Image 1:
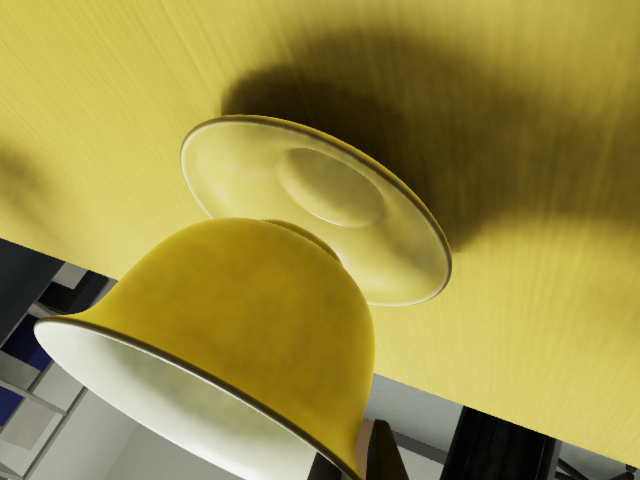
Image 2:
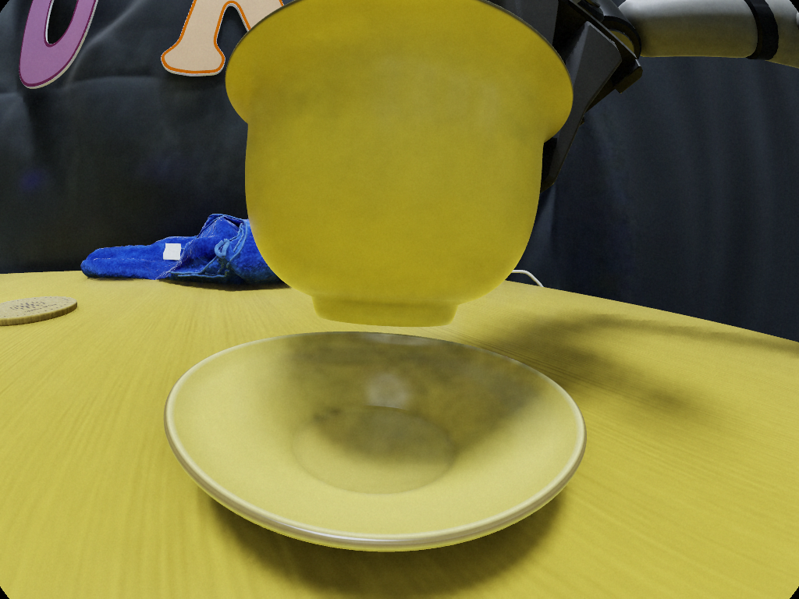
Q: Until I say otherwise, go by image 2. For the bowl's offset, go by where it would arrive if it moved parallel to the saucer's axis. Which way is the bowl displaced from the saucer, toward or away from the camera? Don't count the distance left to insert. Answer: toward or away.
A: away
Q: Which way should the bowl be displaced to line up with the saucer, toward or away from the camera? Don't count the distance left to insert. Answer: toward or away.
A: toward
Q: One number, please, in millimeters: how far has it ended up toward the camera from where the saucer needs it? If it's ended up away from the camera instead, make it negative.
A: -7 mm
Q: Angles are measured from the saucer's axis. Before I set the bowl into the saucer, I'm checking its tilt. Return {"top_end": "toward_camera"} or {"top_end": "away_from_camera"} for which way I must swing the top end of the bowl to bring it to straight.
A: {"top_end": "toward_camera"}
